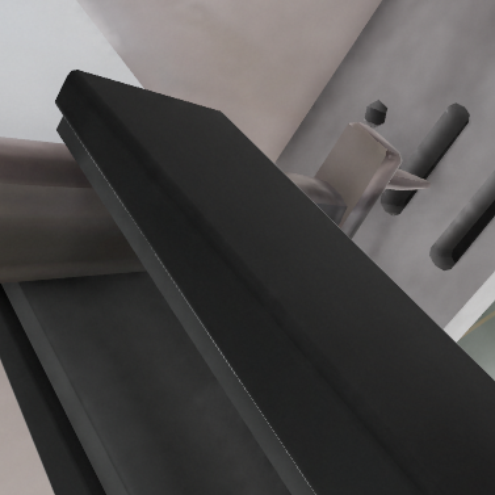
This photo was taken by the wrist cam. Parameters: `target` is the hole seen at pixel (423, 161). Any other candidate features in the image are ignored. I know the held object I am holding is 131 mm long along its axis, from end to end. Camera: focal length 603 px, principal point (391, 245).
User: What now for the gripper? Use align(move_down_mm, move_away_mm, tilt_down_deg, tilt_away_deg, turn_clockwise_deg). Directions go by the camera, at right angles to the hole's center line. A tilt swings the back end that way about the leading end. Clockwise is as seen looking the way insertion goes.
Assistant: align(-15.8, -3.1, -3, 5, 0)
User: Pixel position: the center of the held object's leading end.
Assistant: (396, 225)
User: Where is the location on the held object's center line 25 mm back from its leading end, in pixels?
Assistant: (335, 223)
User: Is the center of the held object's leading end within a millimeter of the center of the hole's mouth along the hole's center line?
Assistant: Yes
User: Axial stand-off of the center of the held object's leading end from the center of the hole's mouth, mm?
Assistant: 0 mm
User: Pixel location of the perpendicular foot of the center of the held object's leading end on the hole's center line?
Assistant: (423, 161)
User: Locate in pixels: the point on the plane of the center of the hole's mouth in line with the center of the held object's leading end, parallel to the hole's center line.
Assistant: (397, 225)
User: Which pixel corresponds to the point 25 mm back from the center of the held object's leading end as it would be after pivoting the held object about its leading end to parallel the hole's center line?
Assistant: (329, 215)
